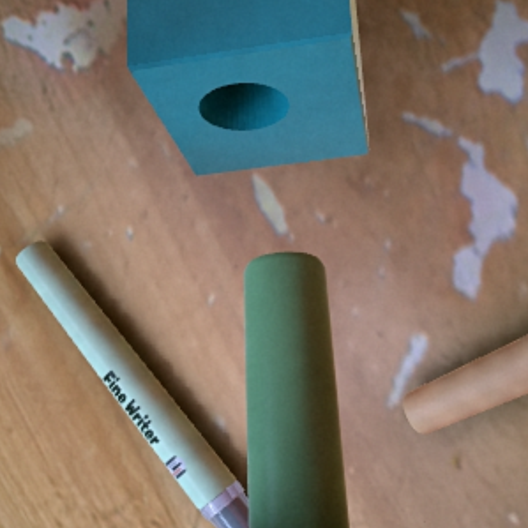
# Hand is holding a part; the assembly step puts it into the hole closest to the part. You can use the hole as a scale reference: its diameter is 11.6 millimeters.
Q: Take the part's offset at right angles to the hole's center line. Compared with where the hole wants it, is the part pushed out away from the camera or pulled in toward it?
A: Pulled in
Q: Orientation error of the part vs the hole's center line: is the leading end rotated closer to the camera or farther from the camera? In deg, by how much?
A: 1° farther
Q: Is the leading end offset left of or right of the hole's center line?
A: right
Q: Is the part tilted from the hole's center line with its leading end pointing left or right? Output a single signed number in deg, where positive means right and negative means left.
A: 0
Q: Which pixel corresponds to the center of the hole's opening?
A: (244, 107)
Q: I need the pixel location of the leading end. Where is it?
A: (284, 263)
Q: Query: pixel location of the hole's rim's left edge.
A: (198, 110)
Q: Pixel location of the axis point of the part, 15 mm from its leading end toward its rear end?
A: (291, 392)
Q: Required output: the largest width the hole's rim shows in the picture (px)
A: 91
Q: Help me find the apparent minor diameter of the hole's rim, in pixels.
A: 48
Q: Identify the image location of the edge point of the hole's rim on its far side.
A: (246, 130)
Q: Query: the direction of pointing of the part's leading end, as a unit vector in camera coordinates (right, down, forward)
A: [-0.05, -0.95, 0.30]
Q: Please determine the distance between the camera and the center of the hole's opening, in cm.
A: 10.6 cm
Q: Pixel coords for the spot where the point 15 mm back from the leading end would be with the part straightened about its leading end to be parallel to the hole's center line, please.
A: (291, 393)
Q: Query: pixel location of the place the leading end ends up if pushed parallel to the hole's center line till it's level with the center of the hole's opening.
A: (274, 85)
